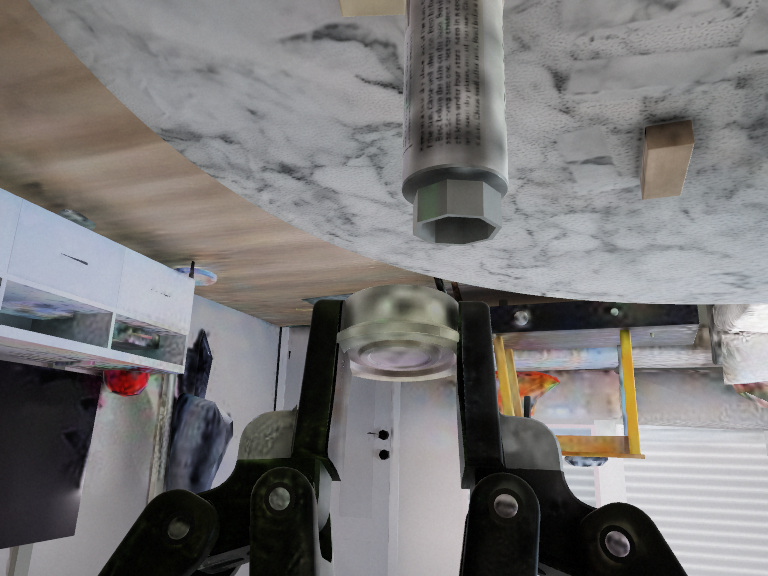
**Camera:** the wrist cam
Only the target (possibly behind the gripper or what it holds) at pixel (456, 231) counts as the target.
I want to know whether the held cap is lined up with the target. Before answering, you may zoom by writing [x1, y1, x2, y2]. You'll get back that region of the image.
[220, 90, 590, 460]
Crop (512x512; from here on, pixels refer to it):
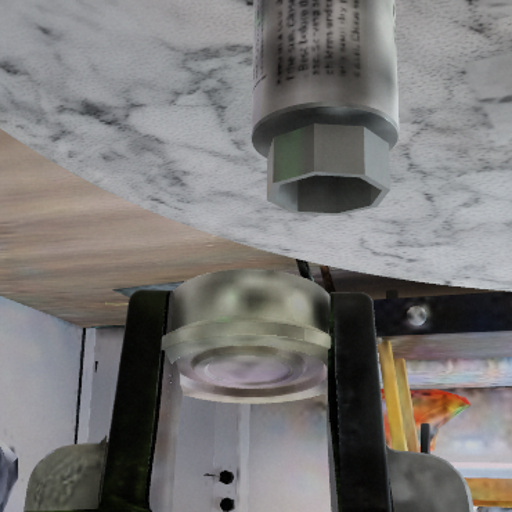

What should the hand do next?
Swing the held cap's rear end 10° away from the camera, pivoting on its leading end. Shift the held cap 14 mm right and 7 mm away from the camera. Then push it straight on.

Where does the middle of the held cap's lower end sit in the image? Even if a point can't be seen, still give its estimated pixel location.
[249, 303]

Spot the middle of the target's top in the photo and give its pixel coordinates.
[327, 195]

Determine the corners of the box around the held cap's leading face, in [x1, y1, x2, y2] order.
[169, 267, 331, 332]

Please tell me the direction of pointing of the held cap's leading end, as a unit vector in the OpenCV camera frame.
[0.03, -0.90, 0.43]

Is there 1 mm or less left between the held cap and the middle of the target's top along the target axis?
No

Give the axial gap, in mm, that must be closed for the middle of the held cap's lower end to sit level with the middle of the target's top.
23 mm

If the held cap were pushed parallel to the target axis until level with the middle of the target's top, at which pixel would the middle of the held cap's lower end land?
[252, 181]
